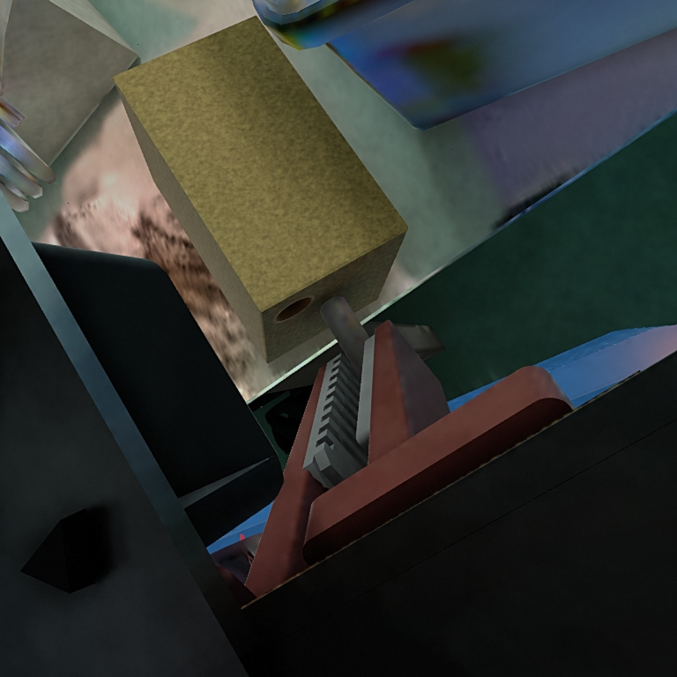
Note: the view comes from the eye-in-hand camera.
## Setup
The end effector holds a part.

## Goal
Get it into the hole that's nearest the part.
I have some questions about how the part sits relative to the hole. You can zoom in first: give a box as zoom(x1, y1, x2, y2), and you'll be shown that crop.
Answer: zoom(240, 230, 420, 410)
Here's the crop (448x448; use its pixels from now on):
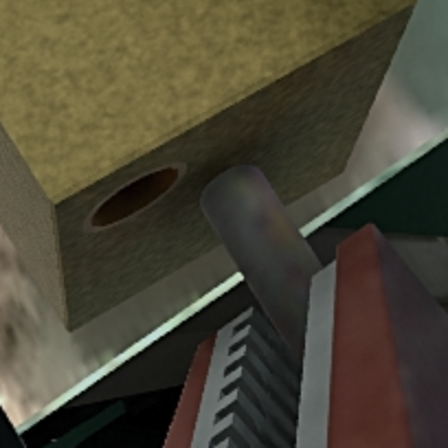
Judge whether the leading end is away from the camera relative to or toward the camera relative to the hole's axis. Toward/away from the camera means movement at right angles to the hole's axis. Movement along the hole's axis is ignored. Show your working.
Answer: Leading end at (221, 176), hole at (135, 197)
Gap along the axis ≈ 0.7 mm
Pushed straight in, it lands at (216, 169)
Its miss has a component of 21.5 px away from the camera
Scale that way ≈ 3.04 px/mm
Offset = 21.5 / 3.04 = 7.1 mm
Answer: away
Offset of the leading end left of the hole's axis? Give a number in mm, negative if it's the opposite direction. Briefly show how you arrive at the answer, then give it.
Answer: Leading end at (221, 176), hole at (135, 197)
Gap along the axis ≈ 0.7 mm
Pushed straight in, it lands at (216, 169)
Its miss has a component of 83.4 px right
Scale that way ≈ 11.28 px/mm
Offset = 83.4 / 11.28 = 7.4 mm
Answer: -7.4
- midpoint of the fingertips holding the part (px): (348, 368)
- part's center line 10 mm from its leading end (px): (282, 265)
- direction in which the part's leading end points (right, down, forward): [-0.55, -0.81, 0.19]
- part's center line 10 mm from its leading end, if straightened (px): (280, 266)
